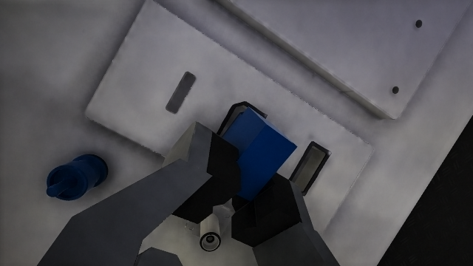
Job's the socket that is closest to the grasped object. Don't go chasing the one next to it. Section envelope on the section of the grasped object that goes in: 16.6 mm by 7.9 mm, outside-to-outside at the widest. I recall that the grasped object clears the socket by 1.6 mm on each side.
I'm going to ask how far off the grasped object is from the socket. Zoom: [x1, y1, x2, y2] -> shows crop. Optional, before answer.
[190, 100, 290, 200]
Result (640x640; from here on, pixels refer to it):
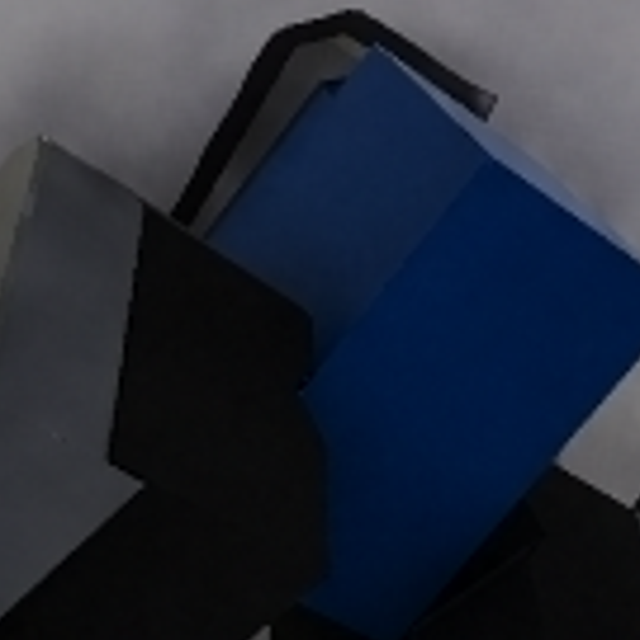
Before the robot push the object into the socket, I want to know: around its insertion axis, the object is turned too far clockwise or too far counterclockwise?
Too far clockwise
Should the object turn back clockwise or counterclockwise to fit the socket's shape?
counterclockwise
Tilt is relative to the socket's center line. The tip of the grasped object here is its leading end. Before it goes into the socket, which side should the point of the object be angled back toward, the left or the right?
It should be angled back toward the right.
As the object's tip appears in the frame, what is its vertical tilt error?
Tip tilted up
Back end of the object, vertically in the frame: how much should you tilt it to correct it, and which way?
14°, up
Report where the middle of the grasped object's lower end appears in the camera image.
x=307, y=197
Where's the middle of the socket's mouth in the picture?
x=315, y=191
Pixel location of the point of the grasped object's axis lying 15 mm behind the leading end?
x=368, y=302
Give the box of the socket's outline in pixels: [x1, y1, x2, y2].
[181, 37, 460, 357]
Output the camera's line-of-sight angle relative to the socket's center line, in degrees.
12
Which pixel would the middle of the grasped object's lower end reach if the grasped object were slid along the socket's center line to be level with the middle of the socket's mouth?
x=296, y=188
